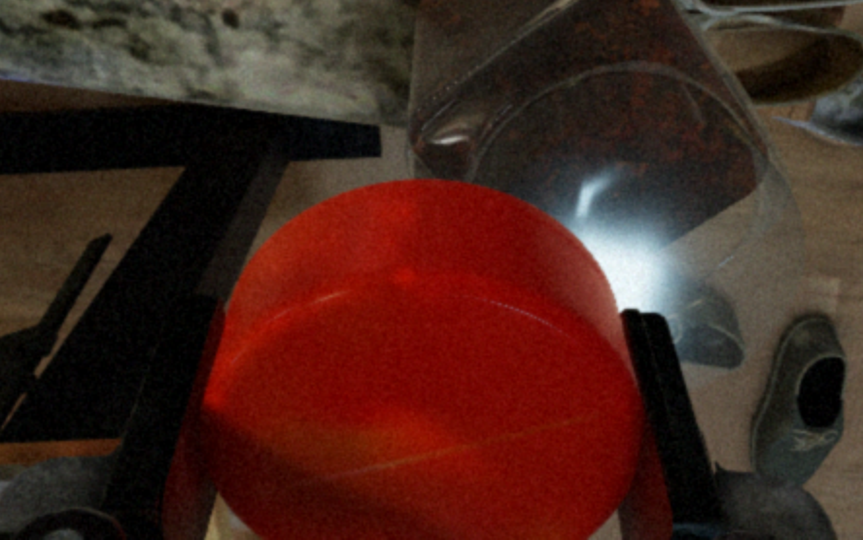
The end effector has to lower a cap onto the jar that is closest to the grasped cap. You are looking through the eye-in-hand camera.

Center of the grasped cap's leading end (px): [423, 344]
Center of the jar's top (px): [637, 273]
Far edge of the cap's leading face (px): [454, 479]
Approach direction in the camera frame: [0.00, -0.46, 0.89]
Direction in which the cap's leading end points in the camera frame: [0.00, -0.54, 0.84]
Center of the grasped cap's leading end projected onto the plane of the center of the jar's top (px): [425, 302]
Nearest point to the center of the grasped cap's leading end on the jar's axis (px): [651, 314]
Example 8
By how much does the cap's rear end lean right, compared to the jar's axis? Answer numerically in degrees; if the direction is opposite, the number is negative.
-1
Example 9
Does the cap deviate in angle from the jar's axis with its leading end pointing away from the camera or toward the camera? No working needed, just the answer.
Toward
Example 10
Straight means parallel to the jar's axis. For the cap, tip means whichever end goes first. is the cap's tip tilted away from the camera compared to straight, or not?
no
